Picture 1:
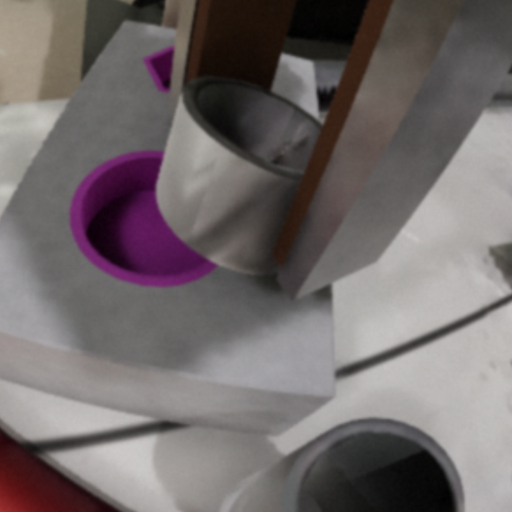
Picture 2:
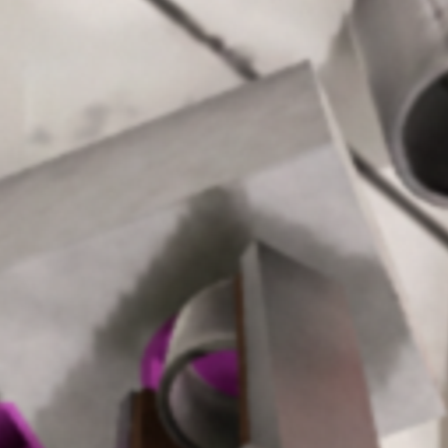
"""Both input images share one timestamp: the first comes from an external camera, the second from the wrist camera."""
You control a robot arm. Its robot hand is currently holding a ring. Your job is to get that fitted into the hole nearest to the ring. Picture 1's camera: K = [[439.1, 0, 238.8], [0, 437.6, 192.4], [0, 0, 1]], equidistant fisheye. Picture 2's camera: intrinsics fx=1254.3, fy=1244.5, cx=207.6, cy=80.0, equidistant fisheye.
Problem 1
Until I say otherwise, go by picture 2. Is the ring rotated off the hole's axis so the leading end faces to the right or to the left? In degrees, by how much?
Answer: right, 12°

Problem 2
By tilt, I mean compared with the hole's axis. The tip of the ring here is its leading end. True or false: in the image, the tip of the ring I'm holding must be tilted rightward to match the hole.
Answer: False

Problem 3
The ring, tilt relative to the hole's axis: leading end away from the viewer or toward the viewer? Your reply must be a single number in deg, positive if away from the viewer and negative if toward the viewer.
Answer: 5

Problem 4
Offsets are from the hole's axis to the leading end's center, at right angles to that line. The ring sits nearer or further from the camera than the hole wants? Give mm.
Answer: Nearer, 14.4 mm.

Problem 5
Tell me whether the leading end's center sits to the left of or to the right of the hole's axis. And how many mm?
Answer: right, 3.7 mm

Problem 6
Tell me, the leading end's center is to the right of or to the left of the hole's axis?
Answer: right

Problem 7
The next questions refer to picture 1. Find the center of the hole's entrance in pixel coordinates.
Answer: x=155, y=210

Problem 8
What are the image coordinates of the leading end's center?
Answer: x=231, y=212

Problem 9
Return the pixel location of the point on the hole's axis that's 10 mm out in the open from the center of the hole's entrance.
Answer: x=160, y=173

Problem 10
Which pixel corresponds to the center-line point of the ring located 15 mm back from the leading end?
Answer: x=268, y=134

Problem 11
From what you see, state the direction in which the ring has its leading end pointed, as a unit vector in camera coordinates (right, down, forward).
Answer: [-0.36, 0.75, 0.56]

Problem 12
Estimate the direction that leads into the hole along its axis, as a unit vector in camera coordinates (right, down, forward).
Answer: [-0.22, 0.67, 0.71]

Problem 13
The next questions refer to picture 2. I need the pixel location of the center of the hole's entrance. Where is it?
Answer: x=233, y=366

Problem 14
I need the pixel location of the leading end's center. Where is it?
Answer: x=253, y=343

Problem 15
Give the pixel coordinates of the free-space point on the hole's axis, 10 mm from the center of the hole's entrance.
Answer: x=237, y=403

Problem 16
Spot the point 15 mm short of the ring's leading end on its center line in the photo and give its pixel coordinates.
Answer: x=240, y=398

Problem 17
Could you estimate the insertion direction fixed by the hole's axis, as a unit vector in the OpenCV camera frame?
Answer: [-0.05, -0.43, 0.90]

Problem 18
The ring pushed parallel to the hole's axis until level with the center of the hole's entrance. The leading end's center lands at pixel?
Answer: x=247, y=298

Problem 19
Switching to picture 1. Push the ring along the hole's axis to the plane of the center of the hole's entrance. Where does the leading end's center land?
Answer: x=217, y=256

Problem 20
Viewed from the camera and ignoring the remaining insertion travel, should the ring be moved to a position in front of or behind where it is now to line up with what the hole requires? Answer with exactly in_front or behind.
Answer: behind

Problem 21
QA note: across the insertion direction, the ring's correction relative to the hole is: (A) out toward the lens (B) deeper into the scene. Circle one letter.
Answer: B
